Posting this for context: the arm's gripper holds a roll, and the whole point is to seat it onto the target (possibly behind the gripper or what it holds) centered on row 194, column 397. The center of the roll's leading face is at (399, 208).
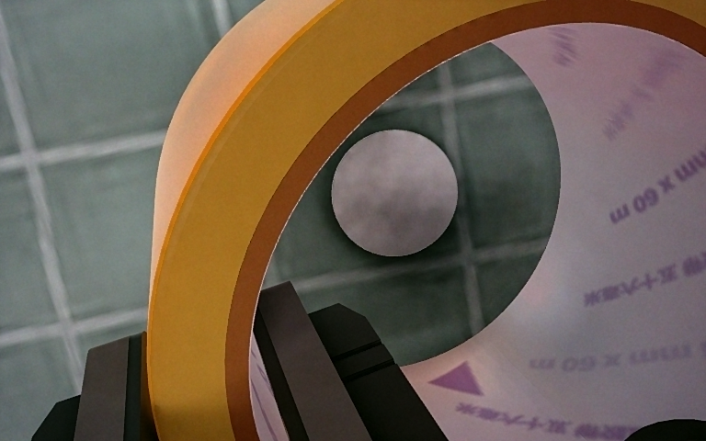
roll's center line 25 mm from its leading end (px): (451, 252)
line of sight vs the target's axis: 11°
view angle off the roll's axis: 27°
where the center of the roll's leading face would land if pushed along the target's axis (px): (390, 201)
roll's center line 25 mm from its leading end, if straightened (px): (425, 227)

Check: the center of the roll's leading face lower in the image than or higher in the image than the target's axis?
lower

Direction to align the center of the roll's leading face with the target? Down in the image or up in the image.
up

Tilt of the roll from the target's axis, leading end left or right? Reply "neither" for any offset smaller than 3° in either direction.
left

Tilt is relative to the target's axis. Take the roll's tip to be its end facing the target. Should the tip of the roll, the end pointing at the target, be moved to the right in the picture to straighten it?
Yes

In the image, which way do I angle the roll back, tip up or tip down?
Tip down

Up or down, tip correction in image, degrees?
Down 10°
